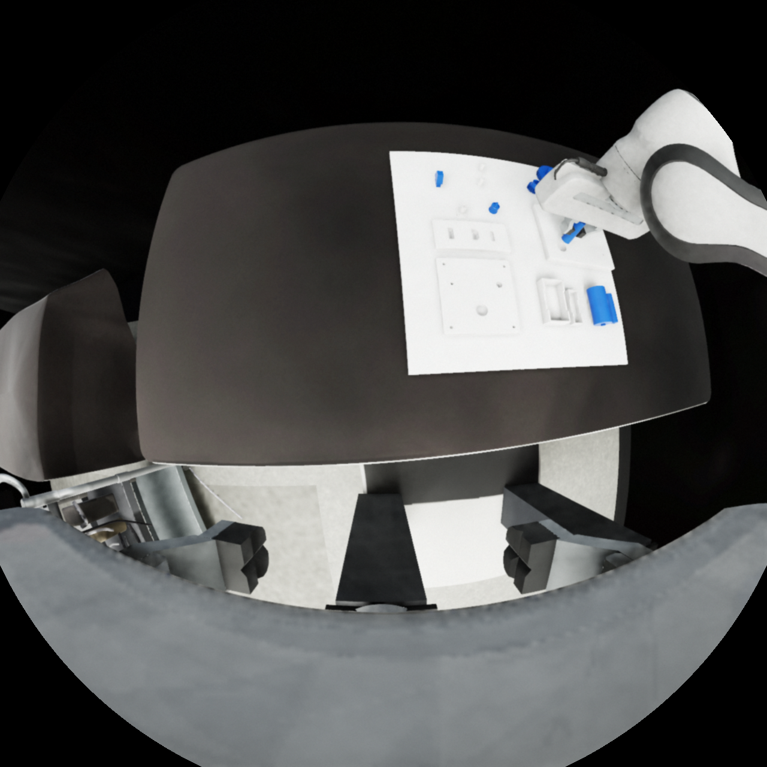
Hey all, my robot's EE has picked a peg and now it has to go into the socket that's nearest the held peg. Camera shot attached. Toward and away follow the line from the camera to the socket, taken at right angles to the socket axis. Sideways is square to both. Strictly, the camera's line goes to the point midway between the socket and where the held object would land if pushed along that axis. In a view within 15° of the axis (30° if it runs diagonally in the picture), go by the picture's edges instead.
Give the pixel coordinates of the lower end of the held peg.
[565, 240]
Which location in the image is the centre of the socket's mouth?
[562, 246]
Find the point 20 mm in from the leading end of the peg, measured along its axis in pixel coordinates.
[571, 232]
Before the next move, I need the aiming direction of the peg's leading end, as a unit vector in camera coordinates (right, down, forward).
[-0.08, 0.27, 0.96]
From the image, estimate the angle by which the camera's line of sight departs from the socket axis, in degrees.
46.6
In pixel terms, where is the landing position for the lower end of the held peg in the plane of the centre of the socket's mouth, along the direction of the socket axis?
[562, 243]
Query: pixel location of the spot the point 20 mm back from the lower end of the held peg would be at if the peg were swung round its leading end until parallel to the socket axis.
[572, 234]
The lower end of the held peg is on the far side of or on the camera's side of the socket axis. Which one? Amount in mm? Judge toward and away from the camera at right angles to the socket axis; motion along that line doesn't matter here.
Can't tell exactly from this view: probably between 3.0 mm to the far side and 15.0 mm to the far side. I'd look again from closer, or from another side.
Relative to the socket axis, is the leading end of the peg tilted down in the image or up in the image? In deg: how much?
7.2 deg down
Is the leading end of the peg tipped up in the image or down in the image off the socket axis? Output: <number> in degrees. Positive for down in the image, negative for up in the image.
7.2
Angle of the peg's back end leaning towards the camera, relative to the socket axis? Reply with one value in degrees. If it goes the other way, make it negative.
-11.3
